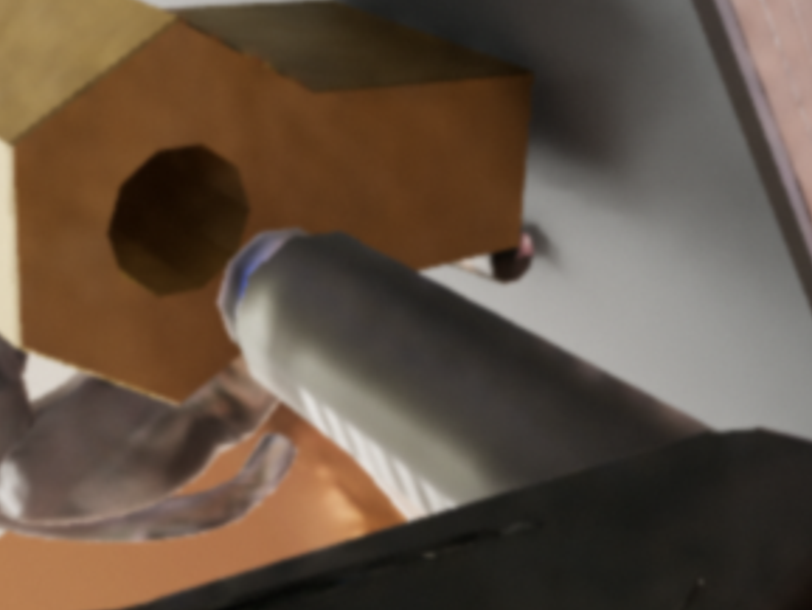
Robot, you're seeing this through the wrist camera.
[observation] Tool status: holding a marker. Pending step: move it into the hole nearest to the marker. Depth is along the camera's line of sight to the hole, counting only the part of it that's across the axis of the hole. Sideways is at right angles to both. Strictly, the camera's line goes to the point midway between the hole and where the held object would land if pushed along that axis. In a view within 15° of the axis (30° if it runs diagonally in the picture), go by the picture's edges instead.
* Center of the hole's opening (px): x=180, y=221
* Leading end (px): x=275, y=289
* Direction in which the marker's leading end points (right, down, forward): [-0.40, -0.27, 0.88]
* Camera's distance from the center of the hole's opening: 17.7 cm
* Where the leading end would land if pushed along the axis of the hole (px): x=157, y=213
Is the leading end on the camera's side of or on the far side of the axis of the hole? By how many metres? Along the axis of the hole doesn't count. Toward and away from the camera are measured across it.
0.003 m to the camera's side
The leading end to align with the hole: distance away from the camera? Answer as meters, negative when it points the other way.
0.003
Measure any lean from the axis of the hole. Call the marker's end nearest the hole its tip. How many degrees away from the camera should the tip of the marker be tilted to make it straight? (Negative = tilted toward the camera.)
-9°
